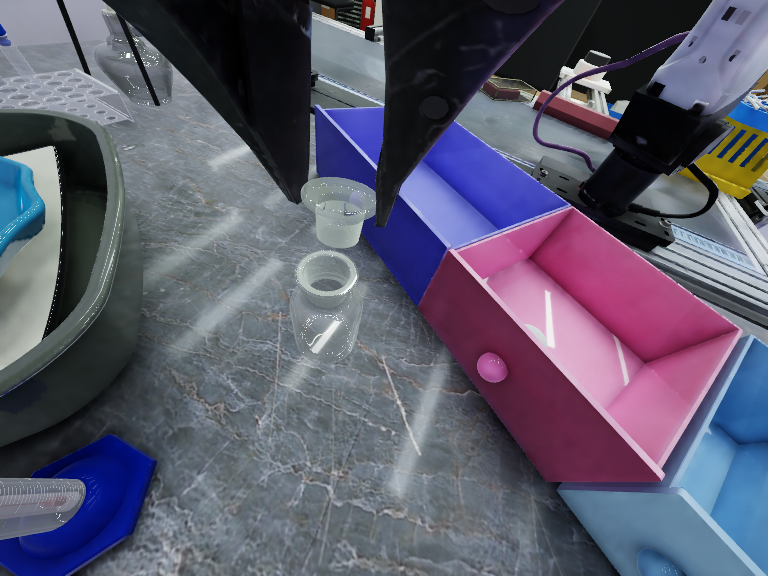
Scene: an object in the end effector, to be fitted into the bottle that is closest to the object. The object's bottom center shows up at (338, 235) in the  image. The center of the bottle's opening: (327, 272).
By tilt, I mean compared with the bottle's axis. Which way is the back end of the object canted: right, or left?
It's canted right.
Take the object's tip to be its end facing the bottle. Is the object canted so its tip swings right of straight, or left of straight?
Left
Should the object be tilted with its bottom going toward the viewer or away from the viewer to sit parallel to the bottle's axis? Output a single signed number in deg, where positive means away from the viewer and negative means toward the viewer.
+9.3
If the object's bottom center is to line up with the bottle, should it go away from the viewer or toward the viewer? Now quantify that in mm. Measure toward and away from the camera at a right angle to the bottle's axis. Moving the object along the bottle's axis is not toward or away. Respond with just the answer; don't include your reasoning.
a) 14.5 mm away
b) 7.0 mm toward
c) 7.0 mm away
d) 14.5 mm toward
d
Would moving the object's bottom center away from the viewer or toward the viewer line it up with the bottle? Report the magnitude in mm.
Toward, 14.5 mm
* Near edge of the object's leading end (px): (338, 248)
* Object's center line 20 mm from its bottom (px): (341, 201)
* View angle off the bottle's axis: 39.3°
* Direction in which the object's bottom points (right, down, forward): [-0.20, 0.71, 0.68]
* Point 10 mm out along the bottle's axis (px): (327, 259)
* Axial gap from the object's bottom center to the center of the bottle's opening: 13.3 mm
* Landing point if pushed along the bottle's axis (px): (337, 252)
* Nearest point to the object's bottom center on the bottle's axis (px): (327, 255)
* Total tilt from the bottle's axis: 9.6°
